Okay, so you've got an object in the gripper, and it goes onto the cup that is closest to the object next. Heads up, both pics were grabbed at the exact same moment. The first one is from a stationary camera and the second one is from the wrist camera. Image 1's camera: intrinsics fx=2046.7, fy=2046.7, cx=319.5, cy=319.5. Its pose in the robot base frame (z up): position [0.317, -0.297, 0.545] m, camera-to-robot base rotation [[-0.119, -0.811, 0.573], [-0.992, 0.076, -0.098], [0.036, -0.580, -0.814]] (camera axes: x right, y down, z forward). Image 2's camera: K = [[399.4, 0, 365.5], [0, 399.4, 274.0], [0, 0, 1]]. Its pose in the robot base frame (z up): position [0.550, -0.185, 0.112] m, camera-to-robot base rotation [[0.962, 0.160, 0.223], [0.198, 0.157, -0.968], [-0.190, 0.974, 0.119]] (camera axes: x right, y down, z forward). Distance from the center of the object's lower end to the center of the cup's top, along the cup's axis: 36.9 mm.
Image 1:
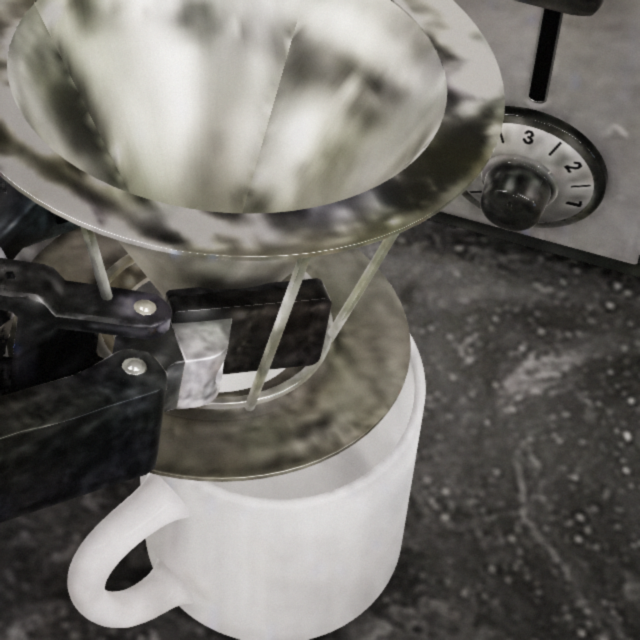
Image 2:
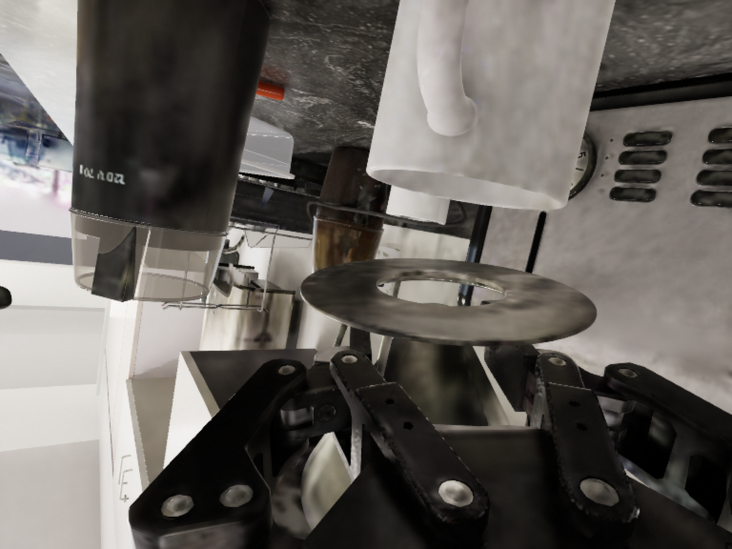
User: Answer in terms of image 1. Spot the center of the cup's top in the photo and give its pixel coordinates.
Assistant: [279, 379]
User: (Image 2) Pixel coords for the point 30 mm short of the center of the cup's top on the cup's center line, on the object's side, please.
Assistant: [445, 264]
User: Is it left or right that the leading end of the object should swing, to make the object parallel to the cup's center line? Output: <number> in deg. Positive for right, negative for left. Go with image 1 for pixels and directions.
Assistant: 4
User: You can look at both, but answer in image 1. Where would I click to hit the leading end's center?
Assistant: [209, 331]
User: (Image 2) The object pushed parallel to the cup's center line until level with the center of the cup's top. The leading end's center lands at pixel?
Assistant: [461, 184]
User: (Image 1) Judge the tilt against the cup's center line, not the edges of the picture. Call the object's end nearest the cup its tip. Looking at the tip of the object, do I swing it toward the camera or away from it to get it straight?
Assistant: Away
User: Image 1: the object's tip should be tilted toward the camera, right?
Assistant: no
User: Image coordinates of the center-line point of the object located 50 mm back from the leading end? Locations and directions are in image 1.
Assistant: [222, 176]
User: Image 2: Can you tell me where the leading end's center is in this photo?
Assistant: [439, 285]
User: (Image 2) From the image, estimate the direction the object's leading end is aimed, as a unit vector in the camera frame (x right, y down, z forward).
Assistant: [0.03, -0.97, -0.24]
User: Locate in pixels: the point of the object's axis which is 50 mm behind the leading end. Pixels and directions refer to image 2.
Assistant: [430, 407]
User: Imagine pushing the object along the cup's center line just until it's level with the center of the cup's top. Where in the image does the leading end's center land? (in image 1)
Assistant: [210, 412]
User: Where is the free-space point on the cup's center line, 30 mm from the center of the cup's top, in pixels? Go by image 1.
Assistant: [281, 313]
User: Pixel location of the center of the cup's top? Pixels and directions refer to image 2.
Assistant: [461, 191]
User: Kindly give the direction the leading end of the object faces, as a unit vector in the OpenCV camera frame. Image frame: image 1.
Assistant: [-0.10, 0.72, 0.69]
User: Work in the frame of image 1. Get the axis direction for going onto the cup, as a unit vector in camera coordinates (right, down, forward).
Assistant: [-0.04, 0.58, 0.81]
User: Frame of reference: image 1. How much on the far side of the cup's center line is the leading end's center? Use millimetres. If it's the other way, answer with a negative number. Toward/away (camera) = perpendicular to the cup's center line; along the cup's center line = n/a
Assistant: -10.6
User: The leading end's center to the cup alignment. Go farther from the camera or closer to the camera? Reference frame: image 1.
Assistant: farther
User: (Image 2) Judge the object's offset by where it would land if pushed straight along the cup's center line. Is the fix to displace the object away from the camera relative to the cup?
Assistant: Yes
